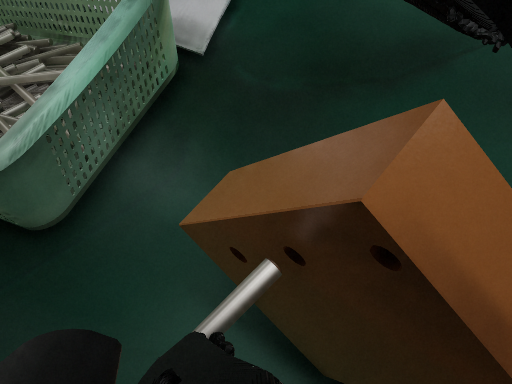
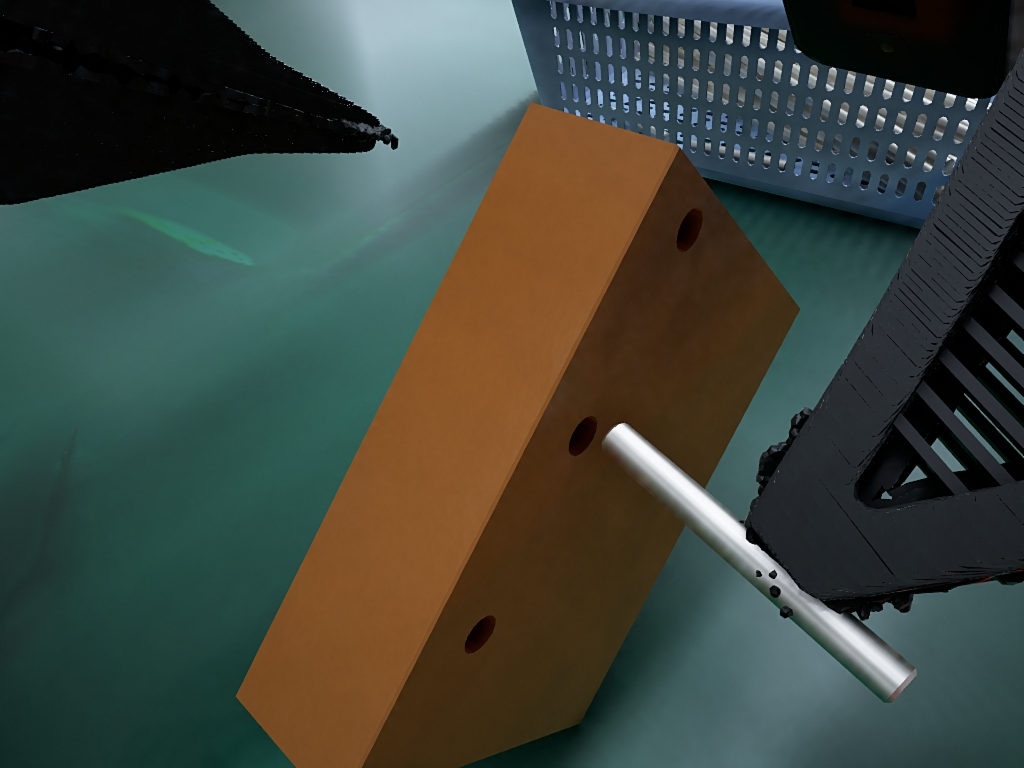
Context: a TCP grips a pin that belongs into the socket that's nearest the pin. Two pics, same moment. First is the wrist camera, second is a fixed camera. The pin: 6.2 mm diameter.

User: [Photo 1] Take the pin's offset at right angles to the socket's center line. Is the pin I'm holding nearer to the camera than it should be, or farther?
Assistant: It's nearer than it should be.
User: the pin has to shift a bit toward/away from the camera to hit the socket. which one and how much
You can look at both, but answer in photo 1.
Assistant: away, 4.1 mm
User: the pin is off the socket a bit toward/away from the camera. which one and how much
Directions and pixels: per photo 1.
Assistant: toward, 4.1 mm
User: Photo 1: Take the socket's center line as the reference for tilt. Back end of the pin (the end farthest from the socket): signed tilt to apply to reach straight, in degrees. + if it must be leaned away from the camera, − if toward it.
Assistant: -10°
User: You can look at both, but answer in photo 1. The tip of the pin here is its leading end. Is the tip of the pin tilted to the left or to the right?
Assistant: The tip is tilted to the right.
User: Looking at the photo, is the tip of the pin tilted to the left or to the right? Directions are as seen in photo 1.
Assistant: To the right.
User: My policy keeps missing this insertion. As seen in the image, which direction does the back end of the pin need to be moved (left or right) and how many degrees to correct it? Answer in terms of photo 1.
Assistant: Right, 5 degrees
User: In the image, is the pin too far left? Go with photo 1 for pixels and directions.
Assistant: Yes
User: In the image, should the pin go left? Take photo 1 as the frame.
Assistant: No
